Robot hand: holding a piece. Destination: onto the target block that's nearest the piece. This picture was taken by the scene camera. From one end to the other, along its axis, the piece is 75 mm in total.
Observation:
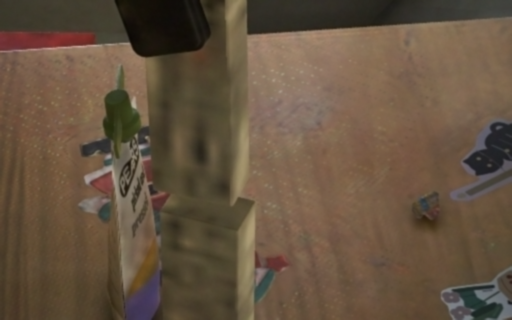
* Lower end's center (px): (201, 183)
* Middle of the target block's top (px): (207, 205)
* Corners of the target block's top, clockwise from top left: (178, 180), (256, 199), (238, 231), (158, 211)
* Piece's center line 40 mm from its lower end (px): (195, 71)
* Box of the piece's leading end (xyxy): [152, 160, 250, 207]
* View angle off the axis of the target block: 50.3 degrees
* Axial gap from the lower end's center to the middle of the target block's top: 8.0 mm
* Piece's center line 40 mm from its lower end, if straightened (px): (199, 72)
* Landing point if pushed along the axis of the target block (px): (202, 204)
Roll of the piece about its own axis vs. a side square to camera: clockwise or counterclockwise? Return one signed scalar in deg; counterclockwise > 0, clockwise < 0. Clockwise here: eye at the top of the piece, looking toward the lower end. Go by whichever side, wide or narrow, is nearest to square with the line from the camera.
-22.9
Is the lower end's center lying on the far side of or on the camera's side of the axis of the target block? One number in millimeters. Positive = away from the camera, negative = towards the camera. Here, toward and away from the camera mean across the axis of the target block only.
0.4
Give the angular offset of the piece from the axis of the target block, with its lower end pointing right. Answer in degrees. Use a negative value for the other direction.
1.4
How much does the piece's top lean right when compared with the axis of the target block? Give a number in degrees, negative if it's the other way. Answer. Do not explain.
-1.4
